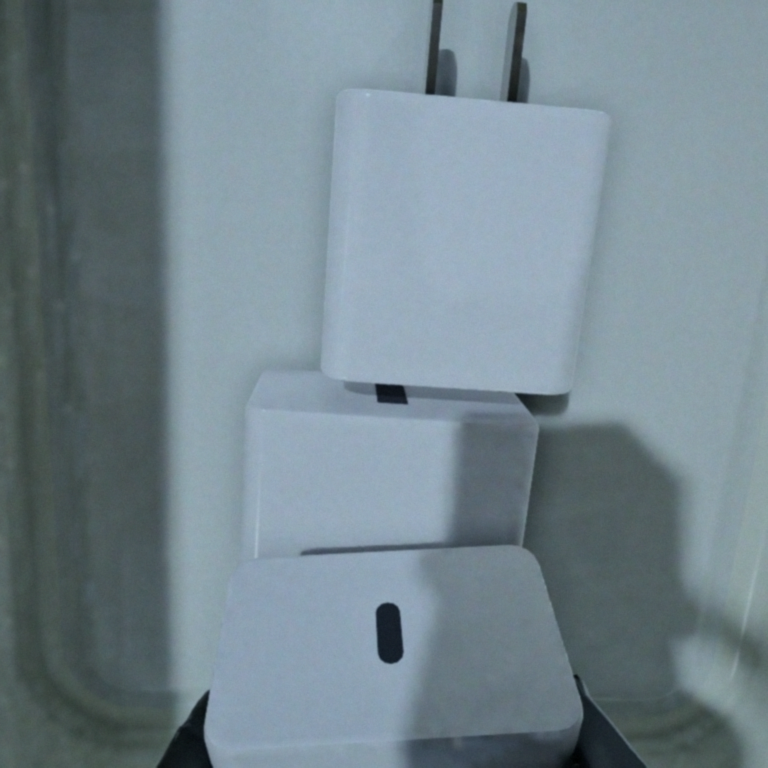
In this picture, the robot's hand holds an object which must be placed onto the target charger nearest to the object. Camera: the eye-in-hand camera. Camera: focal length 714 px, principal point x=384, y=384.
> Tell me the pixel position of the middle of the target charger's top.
x=381, y=579
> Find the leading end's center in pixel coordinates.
x=385, y=650
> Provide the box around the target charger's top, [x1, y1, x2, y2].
[237, 406, 539, 729]
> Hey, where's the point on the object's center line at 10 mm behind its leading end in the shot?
x=389, y=712
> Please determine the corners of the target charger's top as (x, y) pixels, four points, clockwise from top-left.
x=247, y=406, x=539, y=425, x=496, y=729, x=237, y=719
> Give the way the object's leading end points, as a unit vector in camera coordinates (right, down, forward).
[-0.05, -0.55, 0.84]
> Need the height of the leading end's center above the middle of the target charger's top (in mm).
13.5
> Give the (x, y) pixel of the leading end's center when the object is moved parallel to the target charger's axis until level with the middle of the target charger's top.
x=382, y=600
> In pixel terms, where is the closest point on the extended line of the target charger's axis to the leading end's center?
x=384, y=627
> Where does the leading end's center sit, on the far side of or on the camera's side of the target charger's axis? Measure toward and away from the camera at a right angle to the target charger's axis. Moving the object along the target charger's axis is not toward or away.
far side
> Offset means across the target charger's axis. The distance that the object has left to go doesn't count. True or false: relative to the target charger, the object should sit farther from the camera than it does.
False
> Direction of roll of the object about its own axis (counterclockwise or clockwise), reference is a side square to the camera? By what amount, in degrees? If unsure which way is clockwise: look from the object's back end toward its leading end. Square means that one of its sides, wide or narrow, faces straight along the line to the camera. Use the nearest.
1° clockwise
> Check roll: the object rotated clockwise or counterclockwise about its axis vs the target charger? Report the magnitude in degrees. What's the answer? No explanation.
7° counterclockwise
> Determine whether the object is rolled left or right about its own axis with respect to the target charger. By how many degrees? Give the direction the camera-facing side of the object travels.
7° left
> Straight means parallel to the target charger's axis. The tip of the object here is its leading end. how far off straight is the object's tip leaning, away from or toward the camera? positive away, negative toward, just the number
-18°
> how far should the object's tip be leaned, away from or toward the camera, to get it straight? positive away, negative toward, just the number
+18°
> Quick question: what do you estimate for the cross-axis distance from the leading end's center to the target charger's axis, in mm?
3.8
